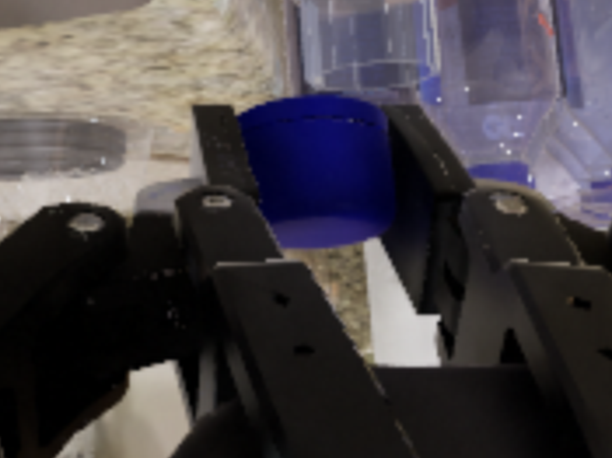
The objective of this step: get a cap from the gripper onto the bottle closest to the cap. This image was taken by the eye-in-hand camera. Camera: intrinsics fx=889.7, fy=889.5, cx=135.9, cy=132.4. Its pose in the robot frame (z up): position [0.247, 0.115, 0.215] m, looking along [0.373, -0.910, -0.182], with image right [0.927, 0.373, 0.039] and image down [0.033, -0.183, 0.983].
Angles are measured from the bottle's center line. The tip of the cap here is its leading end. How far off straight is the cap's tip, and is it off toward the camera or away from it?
11°, away from the camera
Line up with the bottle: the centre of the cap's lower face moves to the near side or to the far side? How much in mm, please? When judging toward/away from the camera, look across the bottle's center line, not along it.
Can't tell exactly from this view: probably between 12 mm to the near side and 0 mm. I'd look again from closer, or from another side.
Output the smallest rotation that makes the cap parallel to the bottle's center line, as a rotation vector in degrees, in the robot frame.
[9, 6, 0]
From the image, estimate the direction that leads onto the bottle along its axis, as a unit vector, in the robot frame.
[0.00, 0.00, -1.00]
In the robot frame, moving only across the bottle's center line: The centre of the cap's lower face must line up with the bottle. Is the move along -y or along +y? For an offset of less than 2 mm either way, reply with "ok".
+y
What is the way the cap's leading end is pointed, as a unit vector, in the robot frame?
[0.10, -0.16, -0.98]
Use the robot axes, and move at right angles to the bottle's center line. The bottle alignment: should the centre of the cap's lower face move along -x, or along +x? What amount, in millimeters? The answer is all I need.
7 mm +x
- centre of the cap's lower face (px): (305, 126)
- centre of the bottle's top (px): (373, 76)
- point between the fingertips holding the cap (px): (298, 156)
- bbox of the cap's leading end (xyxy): [226, 94, 387, 152]
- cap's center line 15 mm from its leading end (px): (311, 203)
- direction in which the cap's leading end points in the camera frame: [0.00, -0.93, 0.36]
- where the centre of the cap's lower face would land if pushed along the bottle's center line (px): (303, 90)
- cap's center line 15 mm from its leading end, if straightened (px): (311, 206)
